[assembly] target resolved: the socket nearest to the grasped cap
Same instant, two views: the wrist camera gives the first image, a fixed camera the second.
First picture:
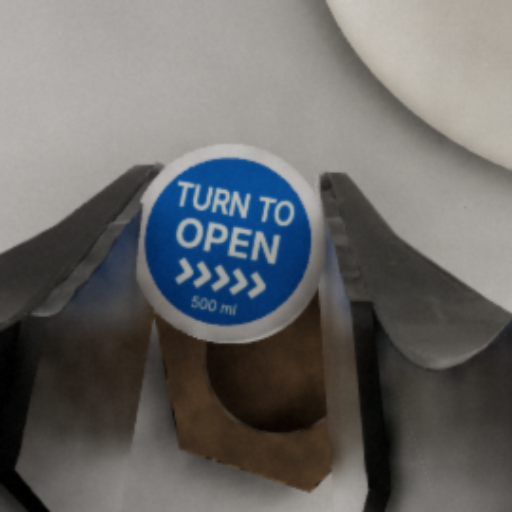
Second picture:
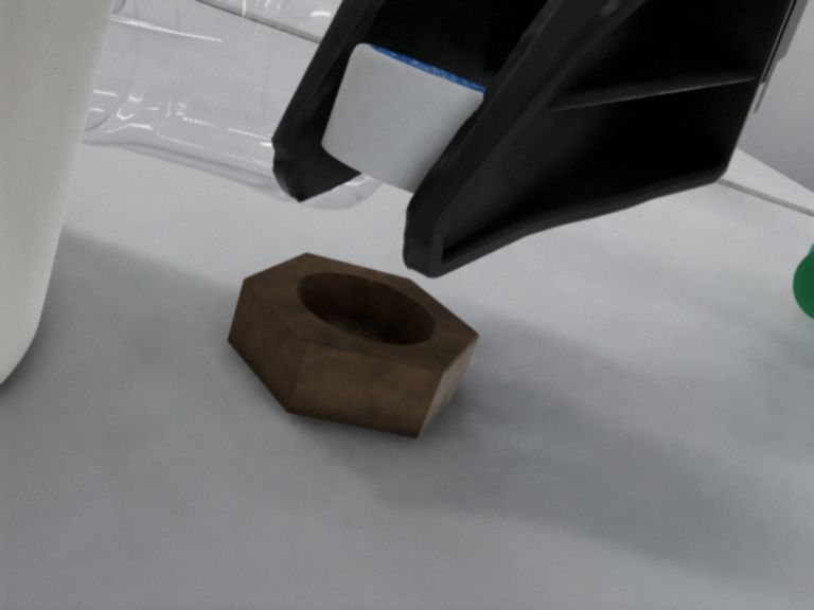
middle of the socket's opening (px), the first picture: (278, 352)
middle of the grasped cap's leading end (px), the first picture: (235, 251)
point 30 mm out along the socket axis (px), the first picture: (275, 345)
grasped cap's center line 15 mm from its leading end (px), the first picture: (229, 241)
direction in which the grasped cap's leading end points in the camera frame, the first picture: [0.03, 0.26, 0.96]
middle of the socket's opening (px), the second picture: (367, 306)
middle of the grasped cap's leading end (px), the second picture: (400, 171)
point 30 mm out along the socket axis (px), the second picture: (410, 177)
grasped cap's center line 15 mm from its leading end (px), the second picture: (430, 91)
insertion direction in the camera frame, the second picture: [-0.31, 0.87, 0.38]
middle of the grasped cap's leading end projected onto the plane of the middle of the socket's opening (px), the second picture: (346, 333)
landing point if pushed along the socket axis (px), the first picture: (246, 276)
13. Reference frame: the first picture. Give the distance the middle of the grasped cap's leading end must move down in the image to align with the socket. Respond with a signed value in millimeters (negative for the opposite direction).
15
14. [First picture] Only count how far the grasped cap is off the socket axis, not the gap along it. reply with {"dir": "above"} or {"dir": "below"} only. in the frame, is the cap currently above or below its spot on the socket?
{"dir": "above"}
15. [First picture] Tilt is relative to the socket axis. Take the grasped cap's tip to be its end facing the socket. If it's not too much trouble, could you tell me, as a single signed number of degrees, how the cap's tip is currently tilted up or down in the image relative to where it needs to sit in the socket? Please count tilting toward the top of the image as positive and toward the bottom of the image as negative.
+3°
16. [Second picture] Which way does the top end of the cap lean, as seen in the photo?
Right
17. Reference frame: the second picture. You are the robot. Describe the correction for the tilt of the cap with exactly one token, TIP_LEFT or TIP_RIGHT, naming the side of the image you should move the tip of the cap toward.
TIP_RIGHT
